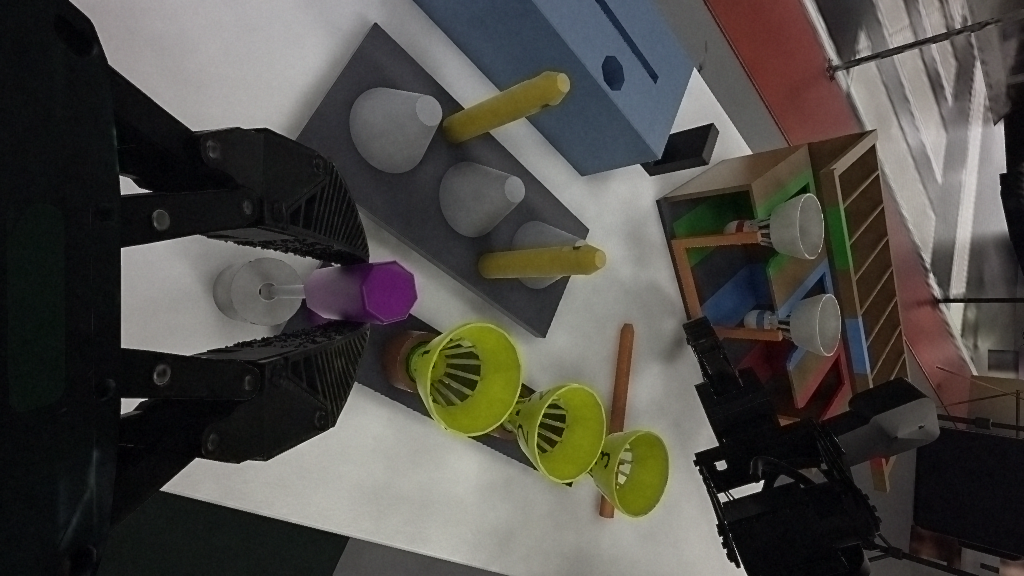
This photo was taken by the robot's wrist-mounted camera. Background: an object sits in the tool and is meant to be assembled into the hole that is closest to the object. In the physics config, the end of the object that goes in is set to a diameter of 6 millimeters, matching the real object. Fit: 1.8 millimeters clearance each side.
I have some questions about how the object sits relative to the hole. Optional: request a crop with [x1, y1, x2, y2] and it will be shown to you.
[230, 260, 330, 360]
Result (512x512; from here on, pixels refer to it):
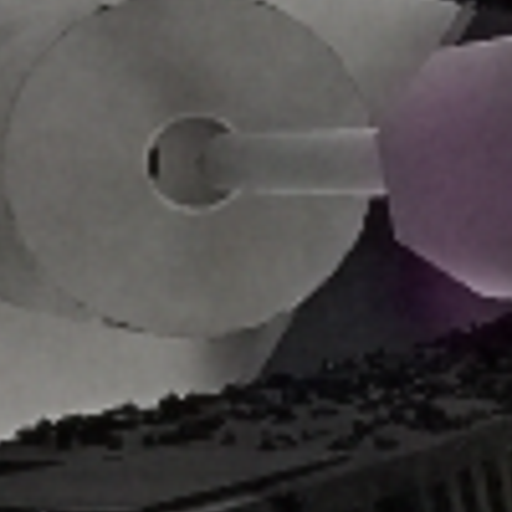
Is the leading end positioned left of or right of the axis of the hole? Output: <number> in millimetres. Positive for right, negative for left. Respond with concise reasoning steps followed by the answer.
Leading end at [223, 162], hole at [196, 162]
Gap along the axis ≈ 4.1 mm
Pushed straight in, it lands at [212, 162]
Its miss has a component of 15.7 px right
Scale that way ≈ 10.07 px/mm
Offset = 15.7 / 10.07 = 1.6 mm
So: 1.6
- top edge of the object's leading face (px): [223, 133]
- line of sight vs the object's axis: 15°
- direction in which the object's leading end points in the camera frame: [-0.63, 0.00, 0.78]
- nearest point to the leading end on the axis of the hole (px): [207, 162]
